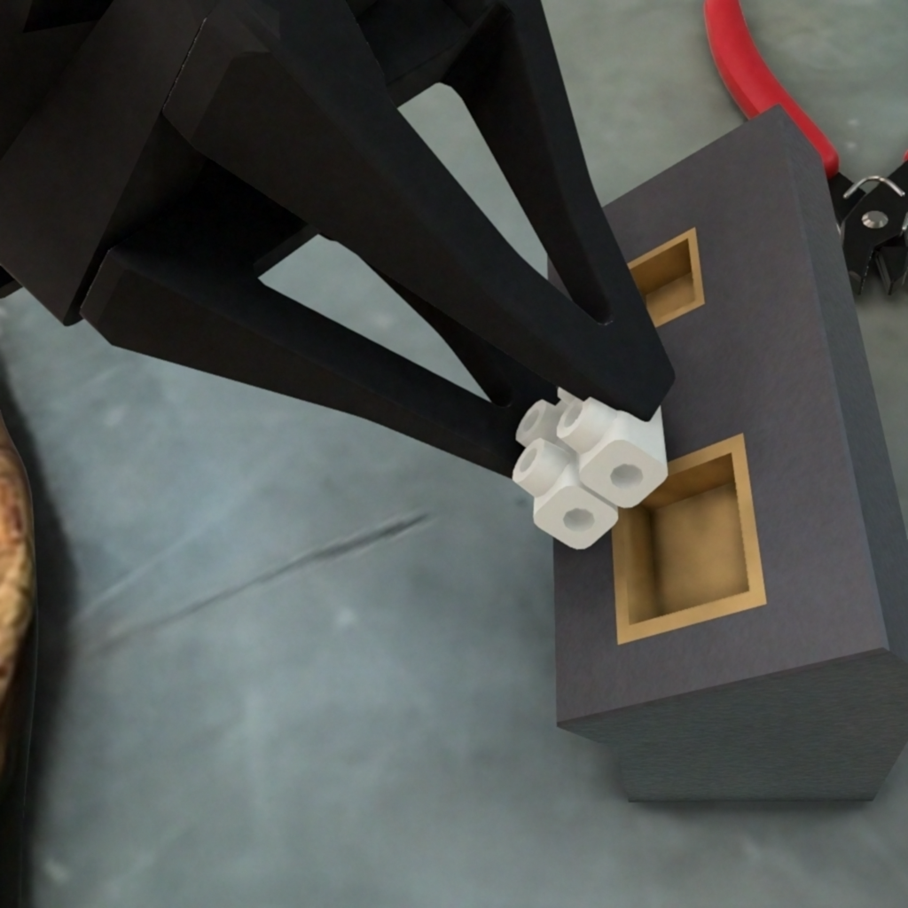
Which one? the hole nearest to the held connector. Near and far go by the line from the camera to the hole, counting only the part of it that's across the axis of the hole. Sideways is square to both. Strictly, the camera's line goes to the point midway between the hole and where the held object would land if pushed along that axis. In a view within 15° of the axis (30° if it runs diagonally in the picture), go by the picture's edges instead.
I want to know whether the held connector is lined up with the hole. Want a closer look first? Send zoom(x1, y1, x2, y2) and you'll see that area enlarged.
zoom(470, 330, 840, 700)
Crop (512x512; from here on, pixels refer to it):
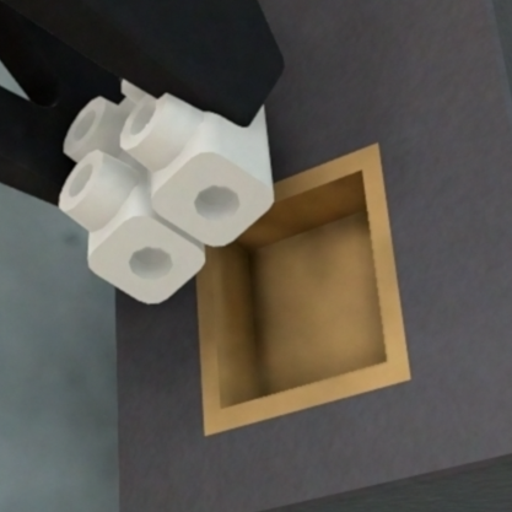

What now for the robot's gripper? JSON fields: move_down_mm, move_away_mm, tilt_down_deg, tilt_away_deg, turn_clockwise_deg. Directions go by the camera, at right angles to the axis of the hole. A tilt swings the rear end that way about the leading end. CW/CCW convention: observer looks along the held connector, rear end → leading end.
{"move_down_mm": 4.8, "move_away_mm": -4.3, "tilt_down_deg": 0, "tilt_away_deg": -21, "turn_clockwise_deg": 14}

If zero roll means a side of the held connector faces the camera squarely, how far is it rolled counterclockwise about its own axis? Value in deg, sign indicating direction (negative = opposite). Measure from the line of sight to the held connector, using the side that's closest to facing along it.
-29

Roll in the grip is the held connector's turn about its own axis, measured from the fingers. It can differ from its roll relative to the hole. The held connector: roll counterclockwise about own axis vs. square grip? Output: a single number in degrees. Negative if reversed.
+15
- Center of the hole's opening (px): [291, 289]
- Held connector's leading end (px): [212, 187]
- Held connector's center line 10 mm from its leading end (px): [144, 142]
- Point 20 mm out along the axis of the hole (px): [191, 225]
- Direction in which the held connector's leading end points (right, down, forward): [0.81, 0.51, 0.29]
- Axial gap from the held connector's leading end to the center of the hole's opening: 16.2 mm
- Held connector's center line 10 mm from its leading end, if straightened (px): [159, 151]
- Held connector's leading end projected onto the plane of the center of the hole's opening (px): [290, 240]
